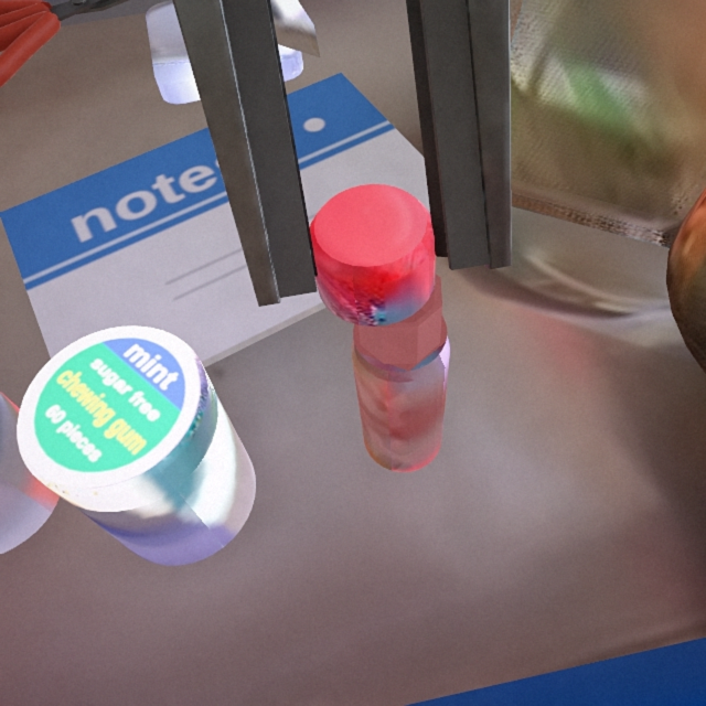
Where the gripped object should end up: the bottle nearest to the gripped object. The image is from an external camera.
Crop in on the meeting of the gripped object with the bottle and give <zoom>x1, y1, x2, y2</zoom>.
<zoom>250, 170, 510, 430</zoom>
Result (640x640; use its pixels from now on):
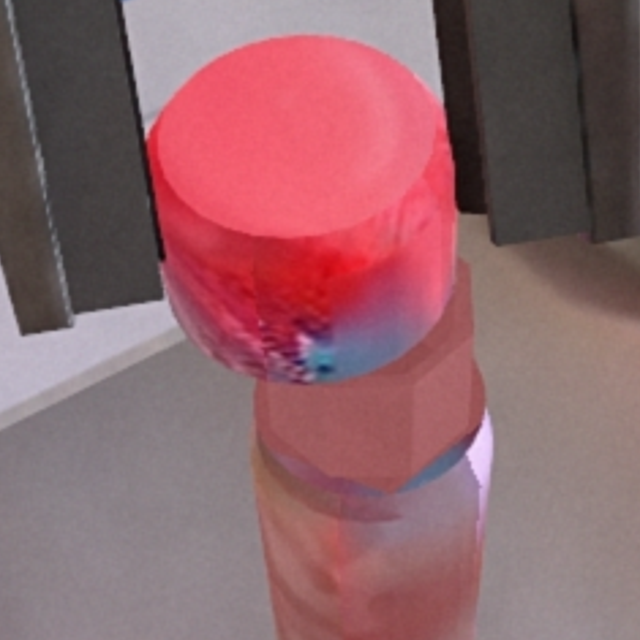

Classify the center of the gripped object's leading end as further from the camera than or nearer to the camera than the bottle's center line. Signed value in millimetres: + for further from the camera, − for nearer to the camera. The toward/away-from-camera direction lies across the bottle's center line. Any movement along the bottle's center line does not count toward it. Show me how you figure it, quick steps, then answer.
Bottom at [309, 269], bottle at [366, 301]
Gap along the axis ≈ 8.8 mm
Pushed straight on, it lands at [313, 322]
Its miss has a component of 18.2 px nearer to the camera
Scale that way ≈ 7.55 px/mm
Offset = 18.2 / 7.55 = 2.4 mm
Answer: -2.4

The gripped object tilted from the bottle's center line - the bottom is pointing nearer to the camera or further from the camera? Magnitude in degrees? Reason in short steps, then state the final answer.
If it were straight, the gripped object would be seen about 39° from end-on
It's seen about 40° from end-on
Its back end leans 40 - 39 = 1° further from the camera, so its bottom points nearer to the camera
Answer: 1 degree nearer

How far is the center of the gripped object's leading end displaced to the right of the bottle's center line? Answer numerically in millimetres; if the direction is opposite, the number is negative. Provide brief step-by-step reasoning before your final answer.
Bottom at [309, 269], bottle at [366, 301]
Gap along the axis ≈ 8.8 mm
Pushed straight on, it lands at [313, 322]
Its miss has a component of 53.6 px to the left
Scale that way ≈ 9.57 px/mm
Offset = 53.6 / 9.57 = 5.6 mm
Answer: -5.6
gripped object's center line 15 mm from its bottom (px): [299, 165]
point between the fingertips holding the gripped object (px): [319, 245]
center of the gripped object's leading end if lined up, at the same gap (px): [364, 247]
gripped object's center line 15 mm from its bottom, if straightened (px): [302, 166]
